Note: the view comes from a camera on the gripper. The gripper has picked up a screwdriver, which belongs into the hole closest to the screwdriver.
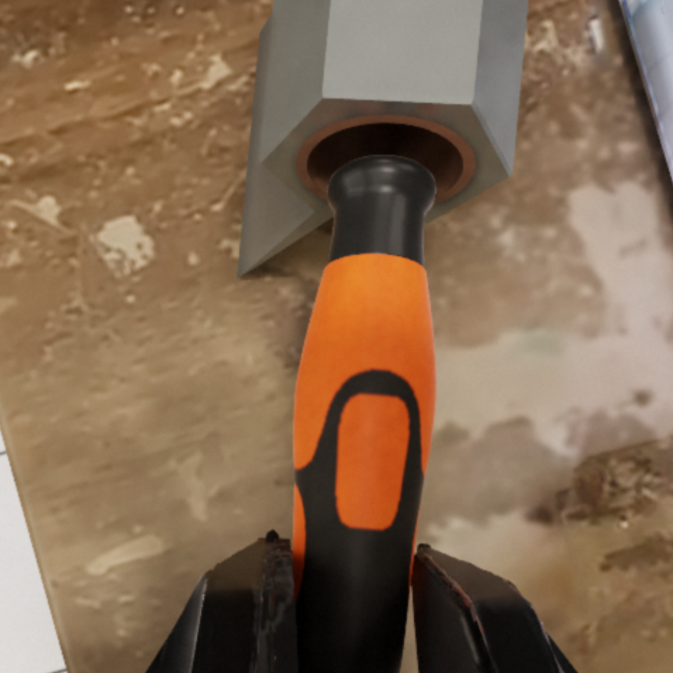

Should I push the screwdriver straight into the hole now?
Yes. It's lined up and straight, so slide it straight in.
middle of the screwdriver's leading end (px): (382, 176)
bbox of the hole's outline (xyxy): [306, 123, 463, 207]
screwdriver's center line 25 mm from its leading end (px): (368, 347)
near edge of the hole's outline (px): (388, 122)
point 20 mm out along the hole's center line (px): (370, 305)
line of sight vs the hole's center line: 61°
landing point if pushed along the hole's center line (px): (383, 166)
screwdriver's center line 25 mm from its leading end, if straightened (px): (366, 347)
